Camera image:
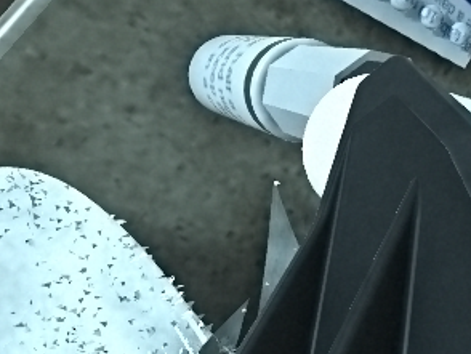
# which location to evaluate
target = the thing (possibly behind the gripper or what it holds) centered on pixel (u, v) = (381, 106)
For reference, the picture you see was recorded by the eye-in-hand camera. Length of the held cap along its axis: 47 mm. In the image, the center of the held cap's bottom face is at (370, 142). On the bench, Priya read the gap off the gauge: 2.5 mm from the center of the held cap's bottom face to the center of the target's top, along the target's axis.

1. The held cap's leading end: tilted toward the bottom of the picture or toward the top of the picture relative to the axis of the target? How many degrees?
5° up
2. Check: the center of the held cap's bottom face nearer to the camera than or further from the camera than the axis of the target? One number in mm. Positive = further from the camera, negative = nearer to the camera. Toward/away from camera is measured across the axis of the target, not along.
-1.6
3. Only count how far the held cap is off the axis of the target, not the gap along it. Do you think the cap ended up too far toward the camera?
Yes
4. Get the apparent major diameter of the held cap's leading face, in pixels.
142
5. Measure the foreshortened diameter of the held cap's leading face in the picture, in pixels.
127
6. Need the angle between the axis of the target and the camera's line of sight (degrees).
26
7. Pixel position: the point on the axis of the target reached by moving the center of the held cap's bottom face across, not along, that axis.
(386, 107)
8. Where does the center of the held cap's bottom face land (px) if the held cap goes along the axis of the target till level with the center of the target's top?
(365, 140)
